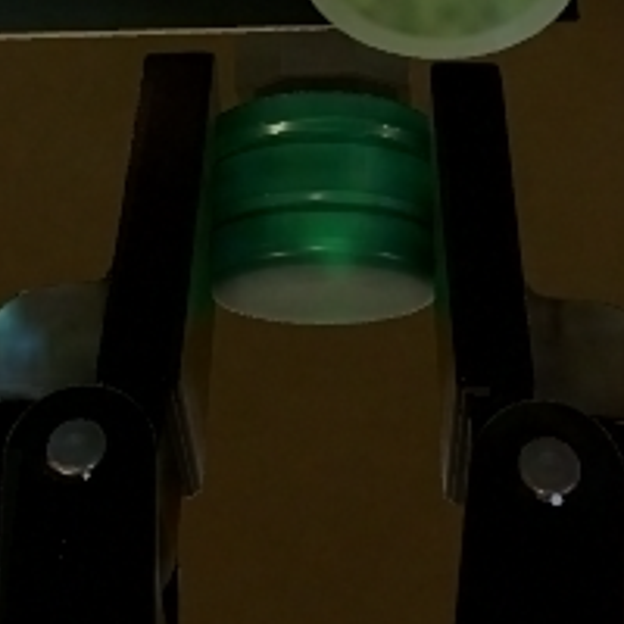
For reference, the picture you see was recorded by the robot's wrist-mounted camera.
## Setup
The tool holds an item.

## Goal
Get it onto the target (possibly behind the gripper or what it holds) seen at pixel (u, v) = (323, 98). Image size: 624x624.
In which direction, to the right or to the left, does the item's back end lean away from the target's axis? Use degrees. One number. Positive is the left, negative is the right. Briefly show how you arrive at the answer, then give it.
Leading end at (322, 134)
10 mm back along its center line: (321, 226)
If it were straight, that would be at (324, 229)
The difference has a component of 2.4 px to the left
At about 9.65 px/mm, that's 2.4 / 9.65 = 0.2 mm
Its back end leans asin(0.2 / 10) = 1° that way, so its leading end points to the right
Final answer: 1
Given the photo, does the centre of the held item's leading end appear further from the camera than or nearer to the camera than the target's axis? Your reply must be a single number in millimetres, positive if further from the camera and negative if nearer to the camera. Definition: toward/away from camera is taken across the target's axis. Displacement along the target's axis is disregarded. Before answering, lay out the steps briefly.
Leading end at (322, 134), target at (323, 98)
Gap along the axis ≈ 5.1 mm
Pushed straight on, it lands at (321, 88)
Its miss has a component of 10.0 px nearer to the camera
Scale that way ≈ 2.52 px/mm
Offset = 10.0 / 2.52 = 4.0 mm
Final answer: -4.0
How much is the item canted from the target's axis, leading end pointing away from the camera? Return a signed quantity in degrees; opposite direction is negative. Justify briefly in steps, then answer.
If it were straight, the item would be seen about 76° from end-on
It's seen about 69° from end-on
Its back end leans 76 - 69 = 7° nearer to the camera, so its leading end points further from the camera
Final answer: 7
